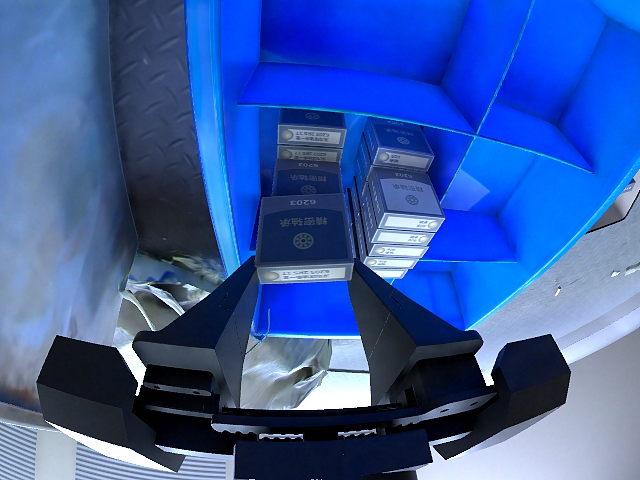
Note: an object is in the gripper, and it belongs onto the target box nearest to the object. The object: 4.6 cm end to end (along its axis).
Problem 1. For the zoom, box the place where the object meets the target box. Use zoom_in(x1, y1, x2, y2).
zoom_in(180, 70, 420, 310)
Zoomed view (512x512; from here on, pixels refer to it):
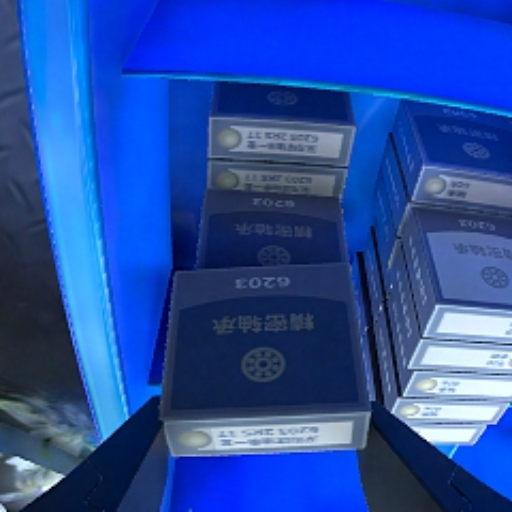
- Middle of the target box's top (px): (277, 177)
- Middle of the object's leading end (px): (263, 287)
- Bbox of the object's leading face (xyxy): [174, 261, 350, 312]
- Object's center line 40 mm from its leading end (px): (265, 415)
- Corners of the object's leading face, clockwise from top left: (174, 270), (350, 261), (347, 304), (183, 312)
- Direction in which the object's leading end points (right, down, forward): [-0.05, -0.79, 0.61]
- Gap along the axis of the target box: 51.5 mm
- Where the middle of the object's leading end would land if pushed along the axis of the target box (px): (263, 172)
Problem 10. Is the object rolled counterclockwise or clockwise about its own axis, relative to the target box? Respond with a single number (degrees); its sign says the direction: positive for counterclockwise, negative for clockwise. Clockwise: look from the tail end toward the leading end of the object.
+8
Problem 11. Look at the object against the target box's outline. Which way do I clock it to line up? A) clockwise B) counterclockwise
A
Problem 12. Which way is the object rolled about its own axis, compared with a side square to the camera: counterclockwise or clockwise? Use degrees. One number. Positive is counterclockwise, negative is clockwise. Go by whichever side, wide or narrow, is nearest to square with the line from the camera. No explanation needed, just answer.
+3
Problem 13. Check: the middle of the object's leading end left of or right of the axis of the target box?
Left
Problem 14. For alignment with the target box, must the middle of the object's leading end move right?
Yes
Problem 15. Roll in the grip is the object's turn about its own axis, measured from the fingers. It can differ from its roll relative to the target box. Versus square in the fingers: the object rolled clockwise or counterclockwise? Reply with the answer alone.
Counterclockwise
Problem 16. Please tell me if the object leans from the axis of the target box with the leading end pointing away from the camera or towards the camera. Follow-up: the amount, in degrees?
Away, 1°
